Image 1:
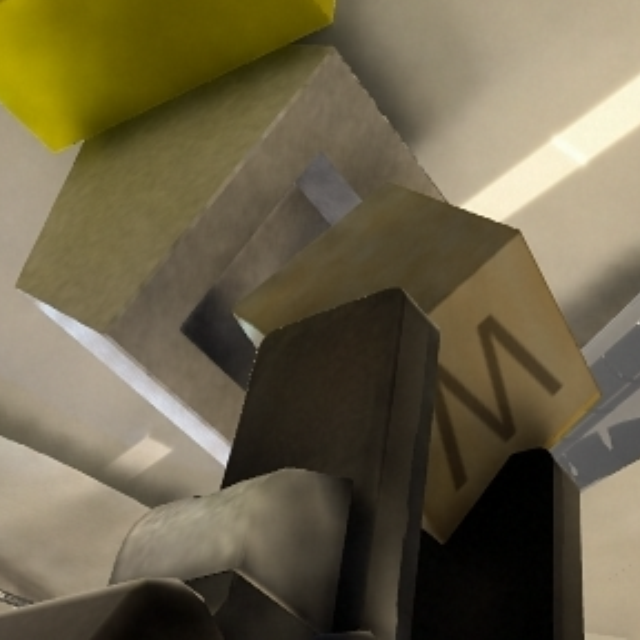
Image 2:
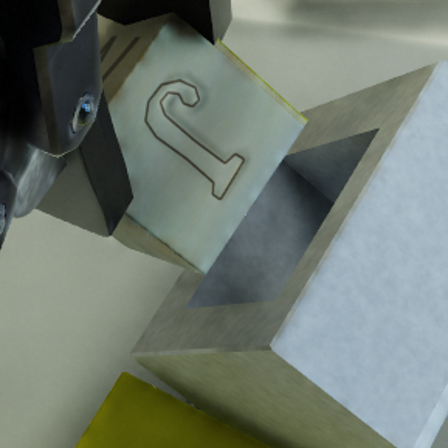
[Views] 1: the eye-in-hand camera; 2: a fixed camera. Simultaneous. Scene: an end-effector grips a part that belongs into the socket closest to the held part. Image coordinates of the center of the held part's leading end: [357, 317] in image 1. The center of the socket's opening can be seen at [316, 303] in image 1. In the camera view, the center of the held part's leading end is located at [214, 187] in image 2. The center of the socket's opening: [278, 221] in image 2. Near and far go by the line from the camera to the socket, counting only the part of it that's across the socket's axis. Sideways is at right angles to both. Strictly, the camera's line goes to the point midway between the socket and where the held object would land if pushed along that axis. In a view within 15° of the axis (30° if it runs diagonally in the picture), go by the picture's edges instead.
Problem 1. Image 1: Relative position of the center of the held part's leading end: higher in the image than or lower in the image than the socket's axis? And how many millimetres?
Higher, 0.3 mm
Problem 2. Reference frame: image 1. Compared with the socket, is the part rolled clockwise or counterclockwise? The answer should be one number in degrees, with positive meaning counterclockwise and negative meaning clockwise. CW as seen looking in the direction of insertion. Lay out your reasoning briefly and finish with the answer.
Across its leading end, its midline runs from [281, 385] to [428, 253]
Matched to the socket, that would run from [290, 395] to [421, 243]
So it's rolled about 9° clockwise
Answer: -9
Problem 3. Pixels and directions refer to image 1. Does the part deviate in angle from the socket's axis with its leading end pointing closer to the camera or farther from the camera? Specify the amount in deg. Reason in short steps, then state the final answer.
Leading end at [357, 317]
20 mm back along its center line: [437, 369]
If it were straight, that would be at [456, 353]
The difference has a component of 11.6 px closer to the camera
At about 5.03 px/mm, that's 11.6 / 5.03 = 2.3 mm
Its rear end leans asin(2.3 / 20) = 7° that way, so its leading end points farther from the camera
Answer: Farther, 7°
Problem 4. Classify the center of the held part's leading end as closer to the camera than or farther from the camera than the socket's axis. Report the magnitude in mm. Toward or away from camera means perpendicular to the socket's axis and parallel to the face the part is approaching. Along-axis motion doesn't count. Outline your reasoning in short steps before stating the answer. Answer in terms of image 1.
Image 1: leading end at [357, 317], socket at [316, 303]
Image 2: leading end at [214, 187], socket at [278, 221]
Let g be the gap along the axis, d the offset away from image 1's camera, and s the offset downward in image 1
s ≈ -0.3 mm
In image 1 it looks 6.4 mm out along the axis: 0.66 g + 0.75 d = 6.4
In image 2 it looks 11.9 mm out along the axis: 0.95 g + 0.23 d - 0.24 s = 11.9
Solving: g = 13.2 mm, d = -3.1 mm
Answer: Closer, 3.1 mm
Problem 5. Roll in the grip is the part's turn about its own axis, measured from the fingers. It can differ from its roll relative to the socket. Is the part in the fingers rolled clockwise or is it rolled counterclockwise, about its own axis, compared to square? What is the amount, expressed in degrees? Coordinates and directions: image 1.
Clockwise, 10°
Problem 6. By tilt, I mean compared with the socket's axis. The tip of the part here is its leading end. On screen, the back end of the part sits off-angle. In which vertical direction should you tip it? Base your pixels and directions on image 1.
Up
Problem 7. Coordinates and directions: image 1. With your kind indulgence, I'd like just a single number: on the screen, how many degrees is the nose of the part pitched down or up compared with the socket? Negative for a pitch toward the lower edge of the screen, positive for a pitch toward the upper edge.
+8°
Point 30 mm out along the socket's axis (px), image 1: [452, 354]
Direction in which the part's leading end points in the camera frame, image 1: [-0.53, -0.17, 0.83]
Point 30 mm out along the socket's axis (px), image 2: [145, 111]
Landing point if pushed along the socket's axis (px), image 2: [272, 235]
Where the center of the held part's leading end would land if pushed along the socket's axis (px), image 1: [302, 296]
